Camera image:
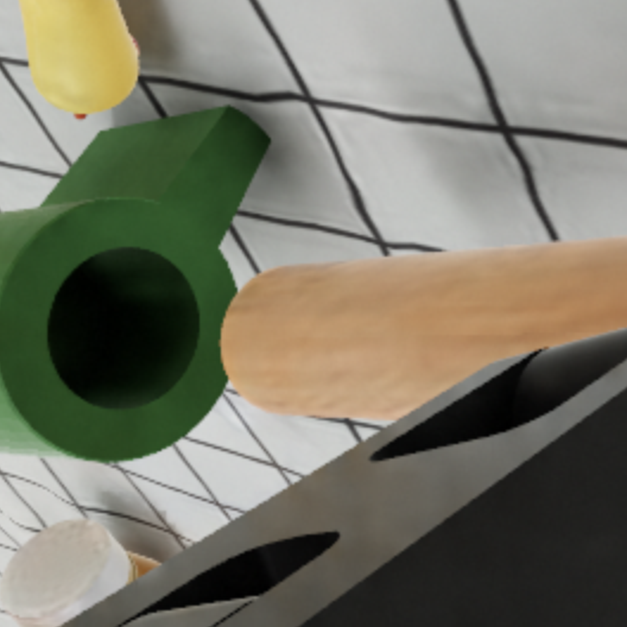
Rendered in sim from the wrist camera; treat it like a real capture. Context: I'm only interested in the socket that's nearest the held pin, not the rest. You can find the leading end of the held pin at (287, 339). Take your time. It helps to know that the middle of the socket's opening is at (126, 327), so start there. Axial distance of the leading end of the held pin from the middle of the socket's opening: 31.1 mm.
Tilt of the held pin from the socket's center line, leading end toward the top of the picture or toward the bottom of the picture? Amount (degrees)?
0 degrees
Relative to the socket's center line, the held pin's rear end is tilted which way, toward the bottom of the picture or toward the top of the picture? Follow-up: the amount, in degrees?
0 degrees
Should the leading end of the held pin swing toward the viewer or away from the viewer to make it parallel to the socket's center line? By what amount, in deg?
Toward, 6 degrees
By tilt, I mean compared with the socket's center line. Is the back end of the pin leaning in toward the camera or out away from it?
toward
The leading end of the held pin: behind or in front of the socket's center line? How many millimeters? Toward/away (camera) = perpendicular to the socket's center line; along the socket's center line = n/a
Behind, 12.9 mm
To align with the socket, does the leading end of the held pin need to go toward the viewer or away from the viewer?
Toward
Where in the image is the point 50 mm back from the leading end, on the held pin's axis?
(451, 336)
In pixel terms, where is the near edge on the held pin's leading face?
(217, 341)
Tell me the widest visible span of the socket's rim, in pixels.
164 px
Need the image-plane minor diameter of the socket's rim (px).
150 px
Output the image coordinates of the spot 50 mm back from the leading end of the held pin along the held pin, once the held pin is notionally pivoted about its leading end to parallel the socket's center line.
(479, 336)
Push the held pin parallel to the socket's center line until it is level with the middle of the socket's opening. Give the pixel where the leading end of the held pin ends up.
(190, 340)
